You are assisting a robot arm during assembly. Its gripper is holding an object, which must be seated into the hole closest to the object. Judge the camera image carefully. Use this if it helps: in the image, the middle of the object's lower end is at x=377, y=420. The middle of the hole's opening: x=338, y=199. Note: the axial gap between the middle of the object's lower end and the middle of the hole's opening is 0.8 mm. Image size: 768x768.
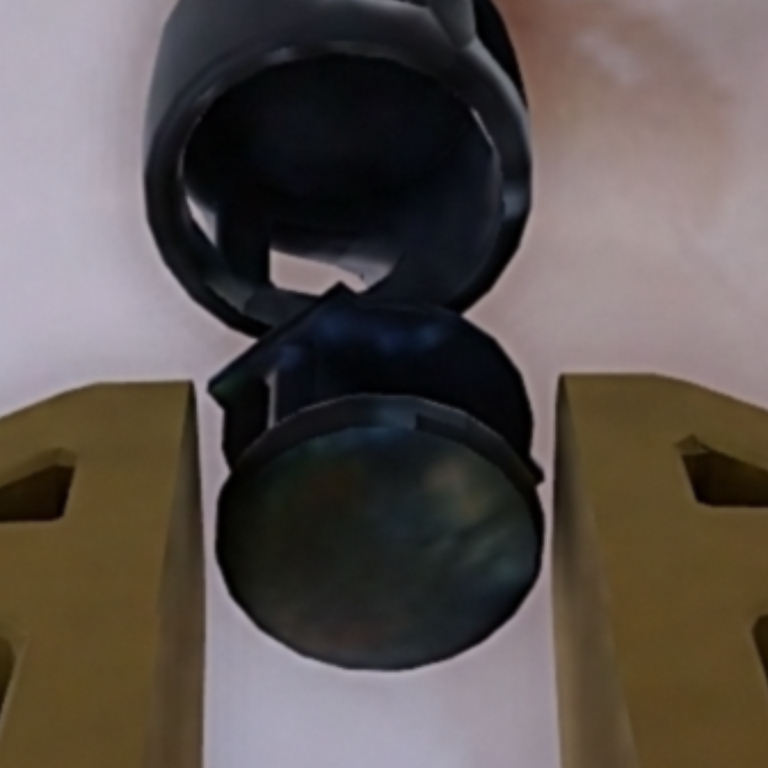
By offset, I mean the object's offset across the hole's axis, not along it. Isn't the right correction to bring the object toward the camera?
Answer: Yes
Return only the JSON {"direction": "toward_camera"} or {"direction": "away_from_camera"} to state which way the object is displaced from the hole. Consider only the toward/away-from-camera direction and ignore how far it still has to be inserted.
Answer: {"direction": "away_from_camera"}
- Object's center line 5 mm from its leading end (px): x=378, y=504
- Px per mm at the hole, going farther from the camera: 20.8
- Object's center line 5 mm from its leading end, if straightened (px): x=381, y=501
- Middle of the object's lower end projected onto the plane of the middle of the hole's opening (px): x=376, y=408
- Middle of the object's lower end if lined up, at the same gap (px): x=338, y=210
